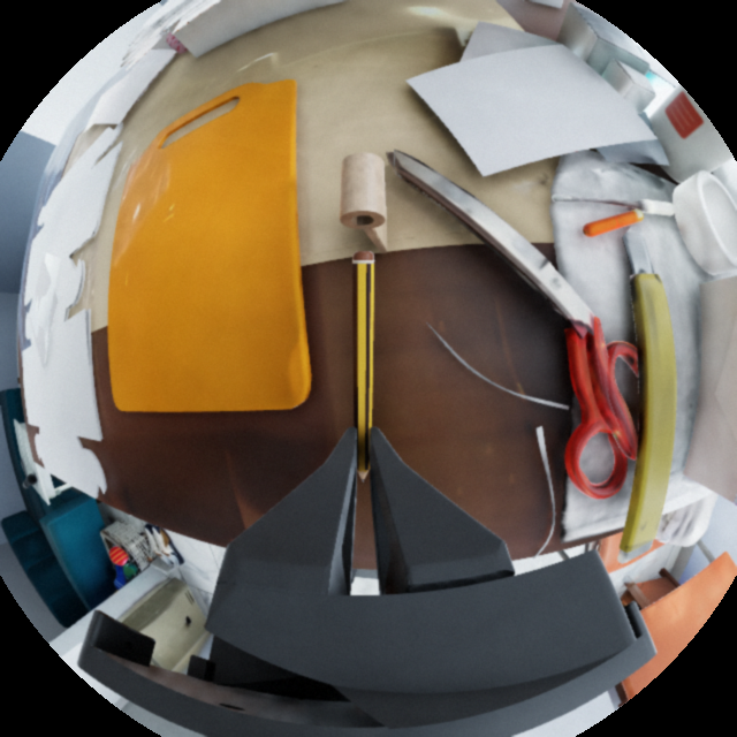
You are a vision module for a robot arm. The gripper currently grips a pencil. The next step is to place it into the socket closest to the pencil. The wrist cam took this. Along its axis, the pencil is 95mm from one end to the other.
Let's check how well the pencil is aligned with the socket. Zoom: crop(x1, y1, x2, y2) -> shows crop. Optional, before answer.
crop(300, 180, 480, 360)
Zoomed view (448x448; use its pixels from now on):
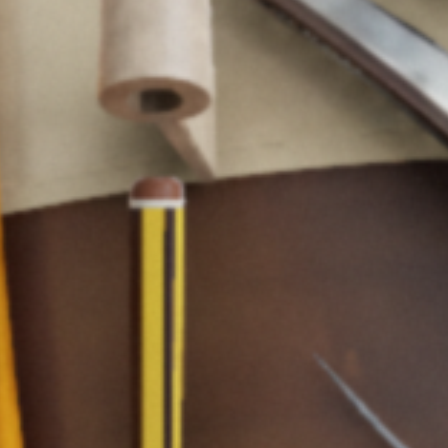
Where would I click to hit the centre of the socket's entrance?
x=154, y=101
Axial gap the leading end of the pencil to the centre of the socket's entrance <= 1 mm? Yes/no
no
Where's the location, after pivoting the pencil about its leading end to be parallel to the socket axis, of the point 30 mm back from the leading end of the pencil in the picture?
x=157, y=412
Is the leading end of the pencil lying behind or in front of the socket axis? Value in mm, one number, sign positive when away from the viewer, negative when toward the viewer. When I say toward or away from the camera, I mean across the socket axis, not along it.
-5
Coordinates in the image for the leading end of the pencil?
x=157, y=176
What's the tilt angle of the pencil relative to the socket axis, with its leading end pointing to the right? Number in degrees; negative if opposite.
0
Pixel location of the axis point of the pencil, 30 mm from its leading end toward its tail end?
x=155, y=401
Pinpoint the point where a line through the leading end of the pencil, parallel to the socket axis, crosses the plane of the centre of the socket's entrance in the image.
x=157, y=85
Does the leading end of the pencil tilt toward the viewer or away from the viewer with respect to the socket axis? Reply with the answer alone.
toward
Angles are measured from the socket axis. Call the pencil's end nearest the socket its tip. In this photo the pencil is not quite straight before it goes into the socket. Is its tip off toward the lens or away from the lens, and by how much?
Toward the lens, 19°
